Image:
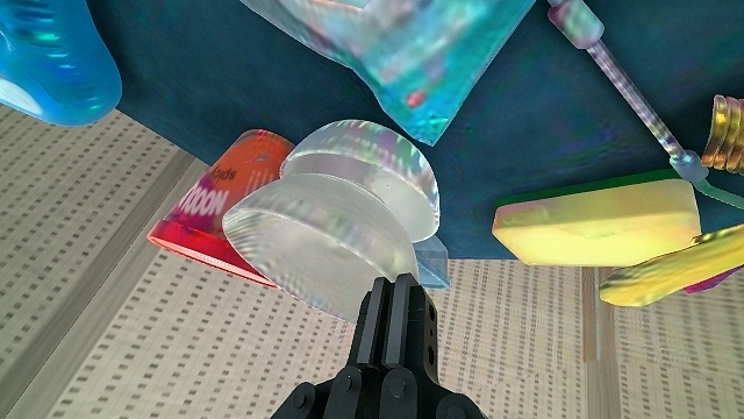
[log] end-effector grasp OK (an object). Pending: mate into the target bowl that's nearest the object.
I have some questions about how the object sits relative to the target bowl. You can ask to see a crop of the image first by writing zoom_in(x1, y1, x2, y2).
zoom_in(190, 10, 530, 350)
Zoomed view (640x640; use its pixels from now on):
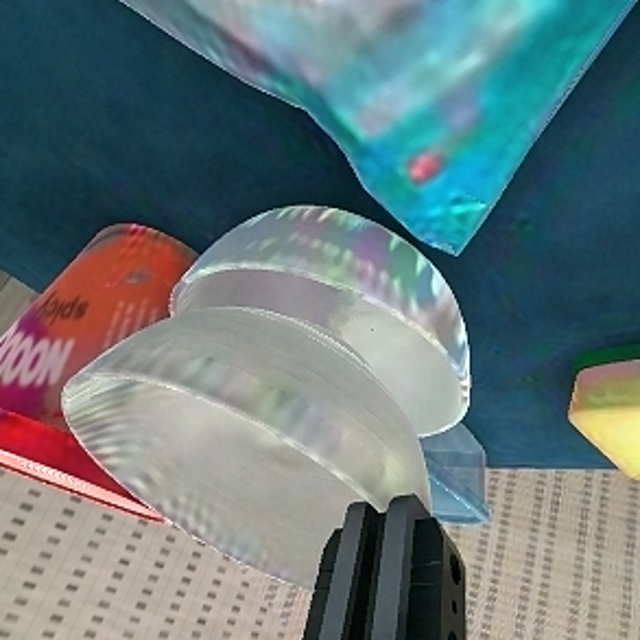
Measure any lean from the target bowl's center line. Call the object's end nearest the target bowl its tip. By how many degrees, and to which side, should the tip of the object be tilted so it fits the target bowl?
8.6° to the left
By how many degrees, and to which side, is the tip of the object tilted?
8.6° to the right
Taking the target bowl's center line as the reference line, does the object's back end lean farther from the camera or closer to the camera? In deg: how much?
11.0 degrees closer
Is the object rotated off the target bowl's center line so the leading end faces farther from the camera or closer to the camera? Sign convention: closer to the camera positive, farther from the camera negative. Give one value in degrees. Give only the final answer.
-11.0
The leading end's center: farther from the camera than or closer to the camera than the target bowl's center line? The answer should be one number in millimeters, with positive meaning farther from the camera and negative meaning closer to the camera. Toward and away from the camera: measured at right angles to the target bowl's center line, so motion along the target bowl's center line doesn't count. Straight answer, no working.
-11
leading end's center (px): x=312, y=375
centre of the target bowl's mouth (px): x=314, y=369
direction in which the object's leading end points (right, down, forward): [0.40, -0.71, 0.58]
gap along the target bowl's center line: 7 mm
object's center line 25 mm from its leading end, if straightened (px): x=288, y=437
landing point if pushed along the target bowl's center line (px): x=319, y=358
